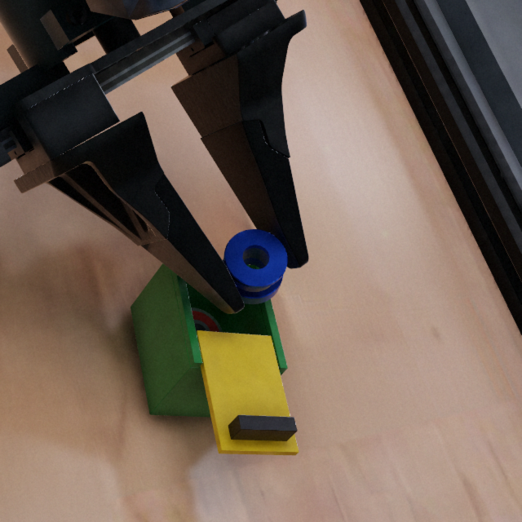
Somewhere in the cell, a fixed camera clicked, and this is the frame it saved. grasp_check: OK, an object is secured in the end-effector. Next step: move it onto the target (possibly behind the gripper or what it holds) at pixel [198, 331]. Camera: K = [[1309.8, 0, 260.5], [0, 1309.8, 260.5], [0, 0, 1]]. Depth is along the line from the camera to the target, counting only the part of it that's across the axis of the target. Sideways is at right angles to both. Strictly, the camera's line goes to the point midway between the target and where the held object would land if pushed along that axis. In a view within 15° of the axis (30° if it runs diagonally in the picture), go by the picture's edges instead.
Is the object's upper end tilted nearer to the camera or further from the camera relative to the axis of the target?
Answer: Nearer

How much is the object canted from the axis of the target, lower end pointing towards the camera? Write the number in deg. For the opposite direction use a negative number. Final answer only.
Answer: -20

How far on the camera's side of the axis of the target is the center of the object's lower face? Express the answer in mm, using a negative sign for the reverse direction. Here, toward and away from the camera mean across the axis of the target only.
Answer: -3.8

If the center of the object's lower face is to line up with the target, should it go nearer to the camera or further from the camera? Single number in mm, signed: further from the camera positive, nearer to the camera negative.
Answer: -3.8

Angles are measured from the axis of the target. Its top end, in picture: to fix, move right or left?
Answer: right

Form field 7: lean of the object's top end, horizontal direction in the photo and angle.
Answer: Left, 11°

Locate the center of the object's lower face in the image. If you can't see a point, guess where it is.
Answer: [250, 276]

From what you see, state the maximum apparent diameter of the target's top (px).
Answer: 57 px

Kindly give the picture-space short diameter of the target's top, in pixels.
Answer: 42 px

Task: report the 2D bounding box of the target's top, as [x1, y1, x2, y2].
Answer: [172, 307, 224, 355]

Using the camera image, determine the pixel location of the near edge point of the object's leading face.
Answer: [233, 299]

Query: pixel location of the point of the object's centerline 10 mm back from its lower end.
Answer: [254, 262]

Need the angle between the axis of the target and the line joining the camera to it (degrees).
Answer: 41°

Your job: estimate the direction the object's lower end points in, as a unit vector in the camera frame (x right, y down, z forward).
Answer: [-0.13, 0.44, 0.89]

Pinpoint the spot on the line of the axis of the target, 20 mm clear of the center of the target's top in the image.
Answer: [224, 299]

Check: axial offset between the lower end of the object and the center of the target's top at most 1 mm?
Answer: No

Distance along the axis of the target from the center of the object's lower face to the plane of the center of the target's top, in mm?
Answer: 32.2 mm

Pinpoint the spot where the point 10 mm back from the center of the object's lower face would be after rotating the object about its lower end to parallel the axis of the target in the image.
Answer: [264, 259]

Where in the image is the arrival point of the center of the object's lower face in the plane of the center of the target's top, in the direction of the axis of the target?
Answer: [207, 327]
